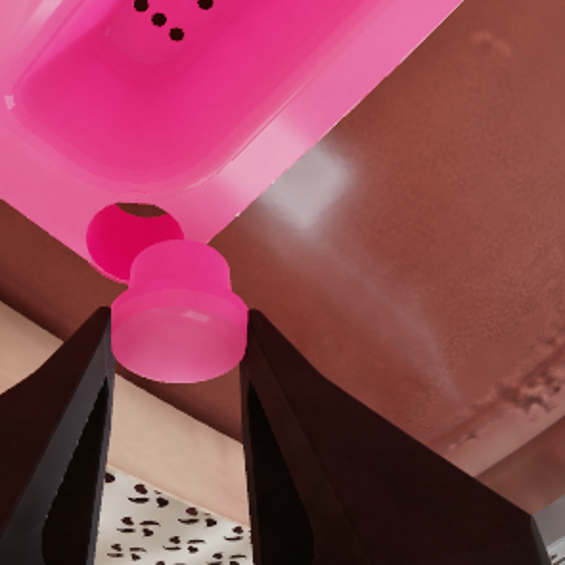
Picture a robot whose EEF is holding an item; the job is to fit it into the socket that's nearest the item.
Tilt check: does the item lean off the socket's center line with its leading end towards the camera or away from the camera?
Towards
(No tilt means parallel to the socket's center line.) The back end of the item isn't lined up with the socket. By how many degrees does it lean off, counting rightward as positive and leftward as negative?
+2°
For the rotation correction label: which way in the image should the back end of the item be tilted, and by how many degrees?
Left, 2°
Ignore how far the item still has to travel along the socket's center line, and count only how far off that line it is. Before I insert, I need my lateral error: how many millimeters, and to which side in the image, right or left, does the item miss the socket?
11 mm, right
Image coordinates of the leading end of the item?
(180, 274)
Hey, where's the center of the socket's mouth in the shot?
(135, 242)
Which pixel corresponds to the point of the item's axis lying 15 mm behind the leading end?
(178, 328)
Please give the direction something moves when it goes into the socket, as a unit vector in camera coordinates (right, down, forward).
[0.05, -0.48, 0.88]
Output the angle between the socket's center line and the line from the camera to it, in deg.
34
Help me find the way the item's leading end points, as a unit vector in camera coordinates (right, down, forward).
[0.03, -0.64, 0.77]
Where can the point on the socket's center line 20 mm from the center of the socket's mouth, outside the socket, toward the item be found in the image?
(126, 294)
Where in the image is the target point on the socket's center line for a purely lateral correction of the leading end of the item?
(130, 271)
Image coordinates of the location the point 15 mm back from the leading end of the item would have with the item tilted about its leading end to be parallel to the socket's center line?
(177, 319)
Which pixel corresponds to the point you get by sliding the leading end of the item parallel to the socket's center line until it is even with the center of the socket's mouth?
(181, 245)
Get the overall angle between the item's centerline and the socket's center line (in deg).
11
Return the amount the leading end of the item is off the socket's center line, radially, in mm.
11
